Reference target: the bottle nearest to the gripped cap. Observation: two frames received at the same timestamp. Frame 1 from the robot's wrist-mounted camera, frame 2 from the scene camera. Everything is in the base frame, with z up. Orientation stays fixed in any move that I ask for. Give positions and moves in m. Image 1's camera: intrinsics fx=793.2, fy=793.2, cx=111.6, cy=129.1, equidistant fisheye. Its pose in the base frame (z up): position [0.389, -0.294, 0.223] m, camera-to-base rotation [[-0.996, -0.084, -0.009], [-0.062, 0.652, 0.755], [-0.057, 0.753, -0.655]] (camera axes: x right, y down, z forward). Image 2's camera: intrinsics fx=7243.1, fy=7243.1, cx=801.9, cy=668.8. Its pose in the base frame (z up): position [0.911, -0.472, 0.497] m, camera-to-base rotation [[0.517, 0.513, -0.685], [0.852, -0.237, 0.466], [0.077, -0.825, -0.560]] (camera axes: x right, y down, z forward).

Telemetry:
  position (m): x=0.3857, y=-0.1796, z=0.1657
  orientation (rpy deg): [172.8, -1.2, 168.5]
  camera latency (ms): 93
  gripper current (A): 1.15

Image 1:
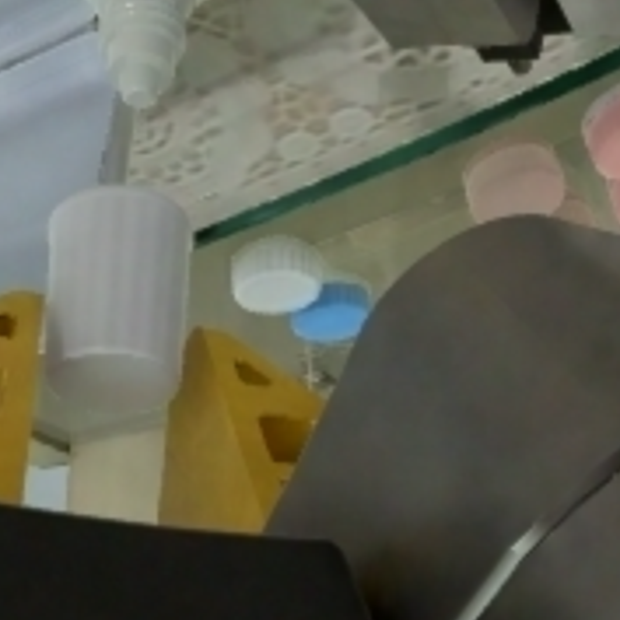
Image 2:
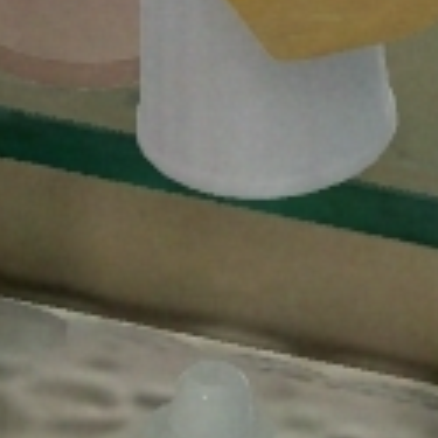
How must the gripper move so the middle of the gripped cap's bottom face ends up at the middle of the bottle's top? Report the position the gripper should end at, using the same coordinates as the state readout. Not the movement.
x=0.3838, y=-0.1834, z=0.1381
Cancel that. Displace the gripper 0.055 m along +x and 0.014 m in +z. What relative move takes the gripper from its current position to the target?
x=0.0550, y=0.0000, z=0.0140
